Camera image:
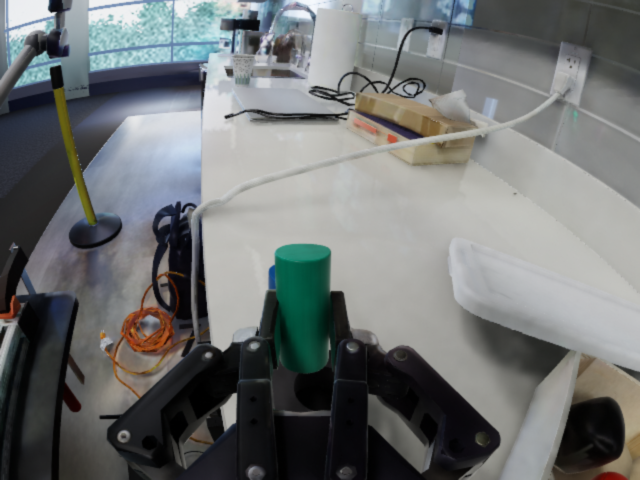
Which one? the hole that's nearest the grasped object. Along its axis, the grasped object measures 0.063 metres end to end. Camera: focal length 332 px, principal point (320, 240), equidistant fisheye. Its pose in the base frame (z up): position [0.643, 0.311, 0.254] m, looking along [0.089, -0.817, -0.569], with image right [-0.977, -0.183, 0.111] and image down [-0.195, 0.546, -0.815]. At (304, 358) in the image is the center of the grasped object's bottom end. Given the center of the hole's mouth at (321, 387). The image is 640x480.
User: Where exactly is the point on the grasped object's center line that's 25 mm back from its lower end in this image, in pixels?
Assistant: (304, 320)

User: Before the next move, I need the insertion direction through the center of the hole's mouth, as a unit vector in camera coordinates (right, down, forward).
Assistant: [-0.11, 0.81, 0.57]

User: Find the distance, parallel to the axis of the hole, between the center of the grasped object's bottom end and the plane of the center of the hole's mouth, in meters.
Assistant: 0.0220 m

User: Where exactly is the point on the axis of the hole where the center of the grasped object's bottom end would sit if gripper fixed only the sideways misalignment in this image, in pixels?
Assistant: (326, 368)

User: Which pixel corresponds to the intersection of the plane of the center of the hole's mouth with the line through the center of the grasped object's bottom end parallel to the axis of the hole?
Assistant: (301, 378)

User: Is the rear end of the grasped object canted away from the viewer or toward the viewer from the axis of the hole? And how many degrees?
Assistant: 18° away

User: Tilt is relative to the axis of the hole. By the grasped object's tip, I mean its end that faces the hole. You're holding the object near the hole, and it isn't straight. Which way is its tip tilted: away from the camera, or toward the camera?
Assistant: toward

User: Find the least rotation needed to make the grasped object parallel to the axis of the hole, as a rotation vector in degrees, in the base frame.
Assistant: [-17, -9, 0]

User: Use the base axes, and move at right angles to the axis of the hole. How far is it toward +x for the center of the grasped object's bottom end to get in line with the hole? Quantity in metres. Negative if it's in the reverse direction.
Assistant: -0.0128

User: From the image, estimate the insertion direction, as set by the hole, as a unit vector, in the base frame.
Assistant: [0.00, 0.00, -1.00]

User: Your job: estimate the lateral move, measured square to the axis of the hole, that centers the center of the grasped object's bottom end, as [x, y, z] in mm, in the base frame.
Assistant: [-12.8, 3.4, 0.0]

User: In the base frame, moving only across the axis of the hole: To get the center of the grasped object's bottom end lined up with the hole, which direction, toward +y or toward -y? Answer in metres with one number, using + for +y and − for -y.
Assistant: 0.0034

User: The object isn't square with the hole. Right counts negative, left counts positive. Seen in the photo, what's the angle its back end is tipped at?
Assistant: 8°

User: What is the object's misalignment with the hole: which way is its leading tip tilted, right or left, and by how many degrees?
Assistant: Right, 8 degrees

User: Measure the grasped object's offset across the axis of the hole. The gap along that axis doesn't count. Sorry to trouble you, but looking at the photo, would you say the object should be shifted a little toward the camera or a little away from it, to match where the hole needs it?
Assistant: toward

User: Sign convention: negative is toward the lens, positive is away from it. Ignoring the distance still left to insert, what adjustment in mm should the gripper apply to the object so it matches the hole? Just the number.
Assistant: -4.0
